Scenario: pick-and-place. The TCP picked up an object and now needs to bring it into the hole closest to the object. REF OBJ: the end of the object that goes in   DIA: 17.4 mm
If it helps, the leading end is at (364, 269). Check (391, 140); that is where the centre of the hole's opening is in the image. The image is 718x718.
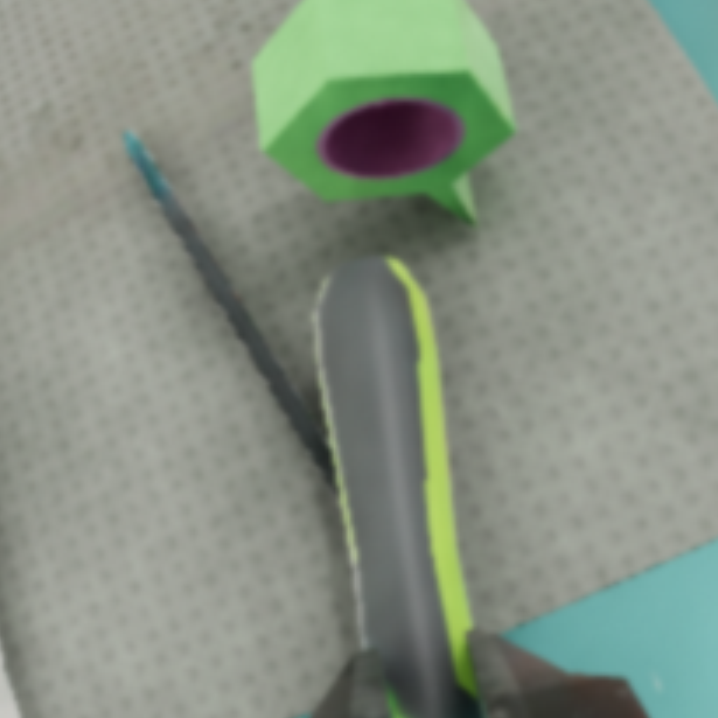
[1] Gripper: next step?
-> Shift the object 6.8 mm right and 9.8 mm to the near side. Then push it straight in.
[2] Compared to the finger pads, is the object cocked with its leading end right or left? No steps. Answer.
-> Right
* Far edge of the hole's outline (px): (395, 174)
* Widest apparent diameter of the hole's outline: 135 px
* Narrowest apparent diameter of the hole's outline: 72 px
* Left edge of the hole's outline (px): (324, 150)
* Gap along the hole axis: 16.1 mm
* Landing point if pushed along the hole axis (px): (352, 180)
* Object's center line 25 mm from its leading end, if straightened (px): (386, 424)
